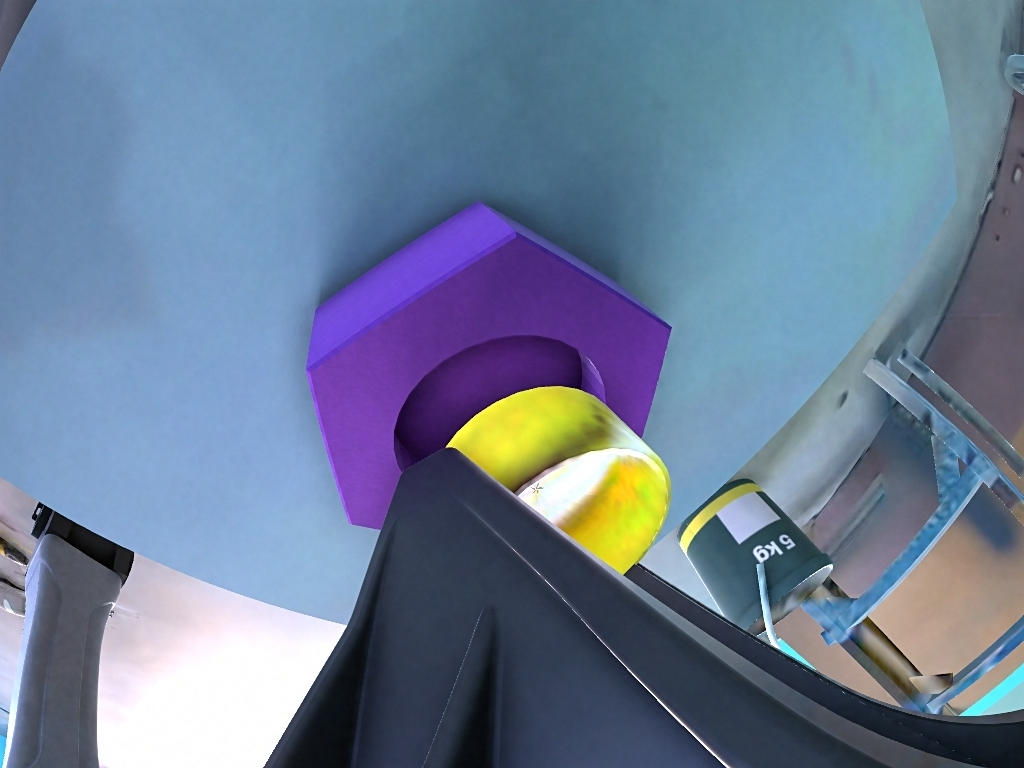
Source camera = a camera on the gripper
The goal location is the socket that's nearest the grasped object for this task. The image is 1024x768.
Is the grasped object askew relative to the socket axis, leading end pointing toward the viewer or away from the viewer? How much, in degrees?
Away, 7°
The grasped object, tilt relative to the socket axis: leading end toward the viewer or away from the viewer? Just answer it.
Away
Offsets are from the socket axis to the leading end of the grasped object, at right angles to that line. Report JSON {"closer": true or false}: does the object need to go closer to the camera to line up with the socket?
{"closer": true}
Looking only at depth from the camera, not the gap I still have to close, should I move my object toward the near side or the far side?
Toward the near side.
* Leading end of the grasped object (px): [530, 480]
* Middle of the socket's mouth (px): [505, 434]
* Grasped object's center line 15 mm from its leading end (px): [568, 533]
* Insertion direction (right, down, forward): [-0.30, -0.55, 0.78]
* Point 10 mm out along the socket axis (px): [523, 472]
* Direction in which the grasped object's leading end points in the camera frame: [-0.38, -0.40, 0.83]
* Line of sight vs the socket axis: 44°
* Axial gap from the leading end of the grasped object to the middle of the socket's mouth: 6 mm
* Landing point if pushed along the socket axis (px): [520, 458]
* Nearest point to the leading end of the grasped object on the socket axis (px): [515, 455]
